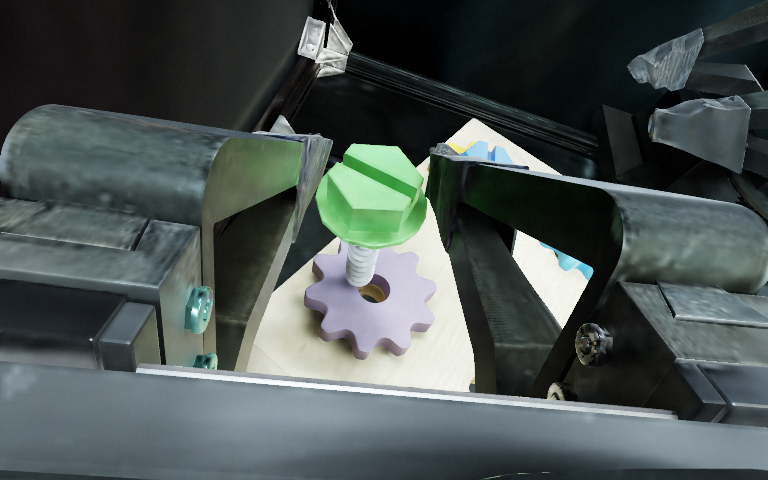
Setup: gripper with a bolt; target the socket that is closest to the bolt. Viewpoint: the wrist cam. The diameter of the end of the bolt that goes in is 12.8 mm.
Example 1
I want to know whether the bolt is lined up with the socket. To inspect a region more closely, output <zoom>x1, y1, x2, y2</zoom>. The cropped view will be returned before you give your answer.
<zoom>280, 180, 410, 310</zoom>
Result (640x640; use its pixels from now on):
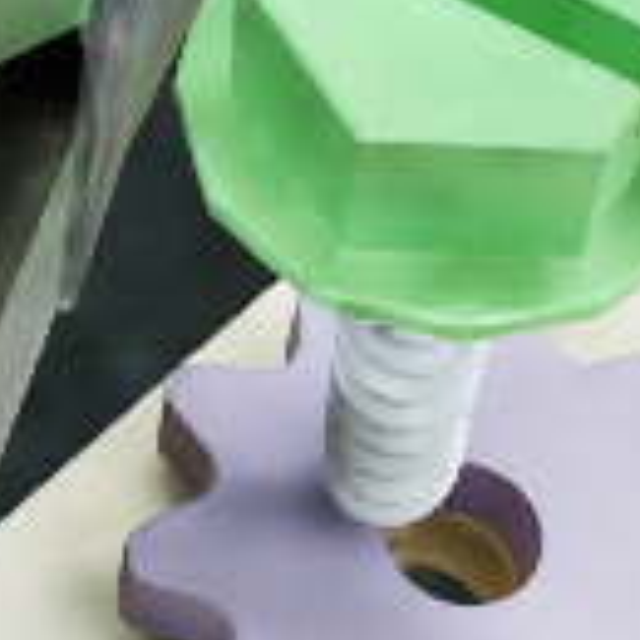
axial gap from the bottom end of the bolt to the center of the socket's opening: 3 mm
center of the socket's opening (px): [464, 531]
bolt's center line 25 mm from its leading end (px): [417, 305]

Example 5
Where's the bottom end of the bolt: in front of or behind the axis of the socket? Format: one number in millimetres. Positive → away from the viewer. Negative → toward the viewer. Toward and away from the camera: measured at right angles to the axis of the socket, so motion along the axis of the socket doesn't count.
1

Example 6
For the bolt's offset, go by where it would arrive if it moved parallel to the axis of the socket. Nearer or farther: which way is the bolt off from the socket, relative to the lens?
Farther

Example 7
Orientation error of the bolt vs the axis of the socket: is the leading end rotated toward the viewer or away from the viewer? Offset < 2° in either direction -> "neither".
away

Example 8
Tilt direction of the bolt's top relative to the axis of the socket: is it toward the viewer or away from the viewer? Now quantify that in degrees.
5° toward
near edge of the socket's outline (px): [438, 598]

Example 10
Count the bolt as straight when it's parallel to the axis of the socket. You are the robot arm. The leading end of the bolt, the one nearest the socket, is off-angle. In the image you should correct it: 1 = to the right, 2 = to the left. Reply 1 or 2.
2

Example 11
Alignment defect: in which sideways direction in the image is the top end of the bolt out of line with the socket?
Left
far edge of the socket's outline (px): [488, 466]
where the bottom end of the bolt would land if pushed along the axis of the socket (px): [381, 486]

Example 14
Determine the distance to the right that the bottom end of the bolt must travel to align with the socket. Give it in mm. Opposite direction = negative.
8

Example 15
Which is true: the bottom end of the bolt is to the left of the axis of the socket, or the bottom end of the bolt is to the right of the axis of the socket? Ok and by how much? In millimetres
8 mm left
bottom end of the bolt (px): [388, 468]
